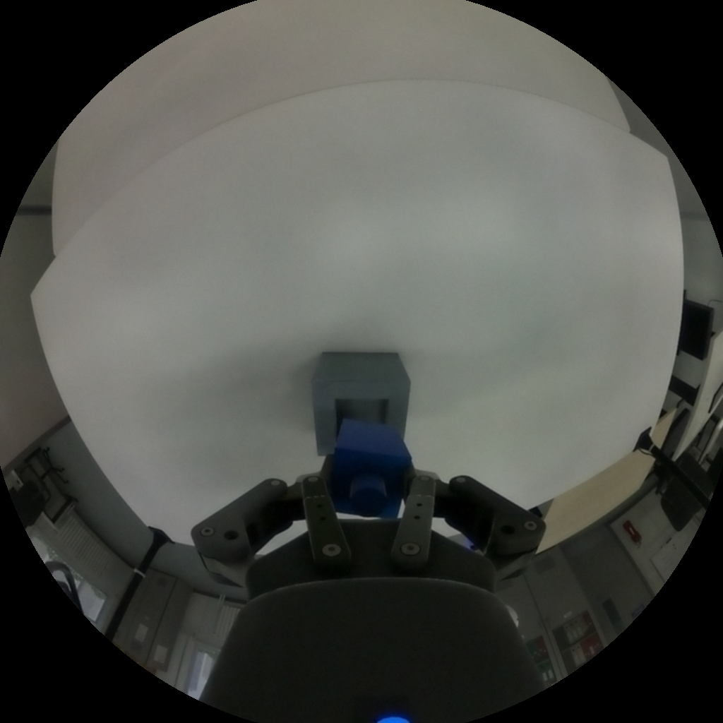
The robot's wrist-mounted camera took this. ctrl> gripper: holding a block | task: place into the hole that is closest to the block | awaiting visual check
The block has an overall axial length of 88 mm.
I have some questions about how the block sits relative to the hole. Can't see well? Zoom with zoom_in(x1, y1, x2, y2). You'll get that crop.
zoom_in(200, 380, 460, 640)
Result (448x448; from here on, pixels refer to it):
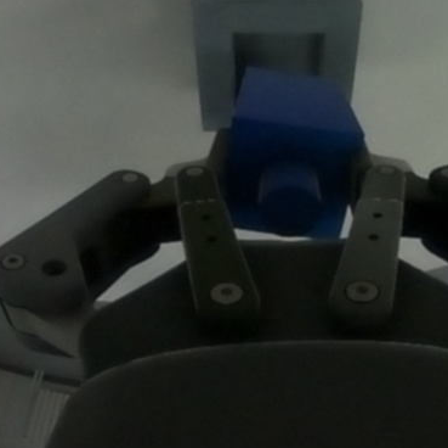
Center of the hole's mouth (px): (277, 72)
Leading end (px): (285, 116)
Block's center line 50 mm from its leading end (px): (287, 160)
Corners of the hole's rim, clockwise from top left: (230, 32), (325, 32), (319, 107), (233, 107)
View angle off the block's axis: 20°
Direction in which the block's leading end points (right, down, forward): [0.00, -0.02, 1.00]
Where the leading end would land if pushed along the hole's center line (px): (283, 72)
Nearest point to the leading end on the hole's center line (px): (278, 116)
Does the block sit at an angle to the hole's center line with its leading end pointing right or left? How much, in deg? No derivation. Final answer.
0°
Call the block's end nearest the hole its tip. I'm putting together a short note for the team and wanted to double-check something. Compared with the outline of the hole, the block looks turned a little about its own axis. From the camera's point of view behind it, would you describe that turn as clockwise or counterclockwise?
Clockwise
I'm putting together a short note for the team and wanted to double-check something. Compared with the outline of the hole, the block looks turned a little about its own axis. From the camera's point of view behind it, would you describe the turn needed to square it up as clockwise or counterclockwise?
Counterclockwise
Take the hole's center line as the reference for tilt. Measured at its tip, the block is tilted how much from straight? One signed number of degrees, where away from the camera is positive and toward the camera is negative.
+20°
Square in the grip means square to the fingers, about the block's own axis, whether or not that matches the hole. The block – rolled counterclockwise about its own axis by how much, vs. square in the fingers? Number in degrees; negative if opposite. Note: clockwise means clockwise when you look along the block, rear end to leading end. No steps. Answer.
-9
